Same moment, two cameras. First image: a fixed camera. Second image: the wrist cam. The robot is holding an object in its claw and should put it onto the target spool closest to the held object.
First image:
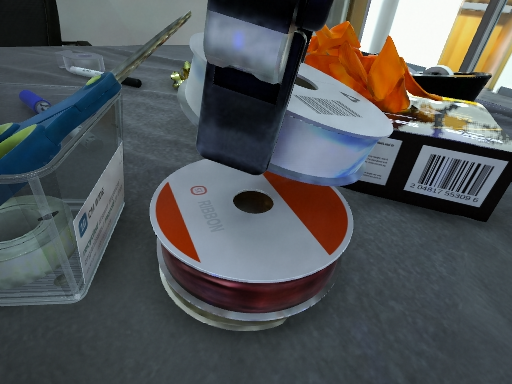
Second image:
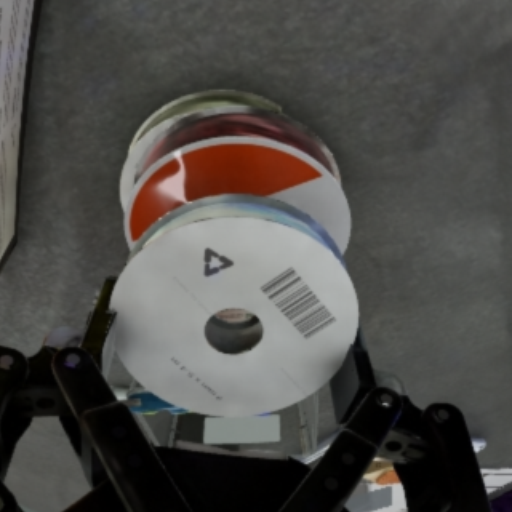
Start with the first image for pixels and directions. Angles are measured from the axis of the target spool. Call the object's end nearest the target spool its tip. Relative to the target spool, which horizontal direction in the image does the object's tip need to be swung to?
Right

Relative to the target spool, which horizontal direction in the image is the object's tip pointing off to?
Left

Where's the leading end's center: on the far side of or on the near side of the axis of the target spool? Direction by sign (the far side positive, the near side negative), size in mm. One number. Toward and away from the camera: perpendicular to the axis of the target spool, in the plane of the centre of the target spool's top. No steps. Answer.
0.6

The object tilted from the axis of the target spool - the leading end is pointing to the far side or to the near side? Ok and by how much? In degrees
0°

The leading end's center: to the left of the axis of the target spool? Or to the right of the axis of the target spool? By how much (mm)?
6.3 mm right

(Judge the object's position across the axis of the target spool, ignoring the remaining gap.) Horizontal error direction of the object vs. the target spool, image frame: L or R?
R
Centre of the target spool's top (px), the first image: (253, 200)
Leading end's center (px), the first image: (275, 123)
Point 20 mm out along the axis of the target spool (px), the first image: (256, 165)
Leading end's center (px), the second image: (235, 299)
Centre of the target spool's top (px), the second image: (237, 237)
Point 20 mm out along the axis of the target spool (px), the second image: (236, 270)
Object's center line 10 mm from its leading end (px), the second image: (235, 315)
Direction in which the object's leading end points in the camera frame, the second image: [0.04, -0.29, 0.96]
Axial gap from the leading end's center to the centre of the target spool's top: 40.8 mm
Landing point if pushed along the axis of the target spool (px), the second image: (236, 226)
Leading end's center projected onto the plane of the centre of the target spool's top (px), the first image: (266, 200)
